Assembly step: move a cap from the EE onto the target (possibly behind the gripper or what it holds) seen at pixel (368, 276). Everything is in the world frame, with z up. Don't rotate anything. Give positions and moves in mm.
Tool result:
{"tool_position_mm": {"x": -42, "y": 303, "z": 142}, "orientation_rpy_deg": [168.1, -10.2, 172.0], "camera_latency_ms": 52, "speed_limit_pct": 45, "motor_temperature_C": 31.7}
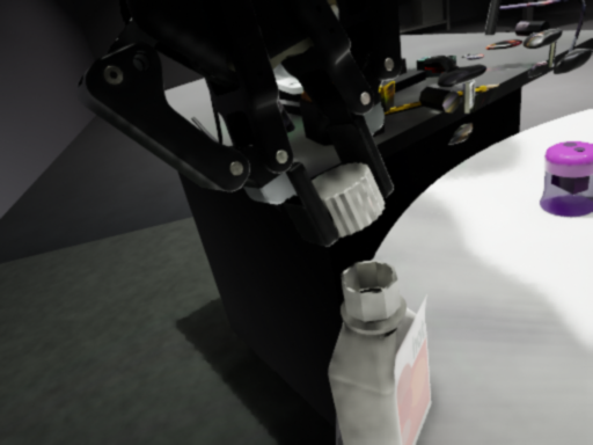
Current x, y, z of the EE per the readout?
{"x": -42, "y": 303, "z": 142}

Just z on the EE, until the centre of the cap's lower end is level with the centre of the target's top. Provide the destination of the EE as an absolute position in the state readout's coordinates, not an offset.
{"x": -42, "y": 303, "z": 111}

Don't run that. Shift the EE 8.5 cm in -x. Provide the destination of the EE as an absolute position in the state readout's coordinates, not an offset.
{"x": -127, "y": 303, "z": 142}
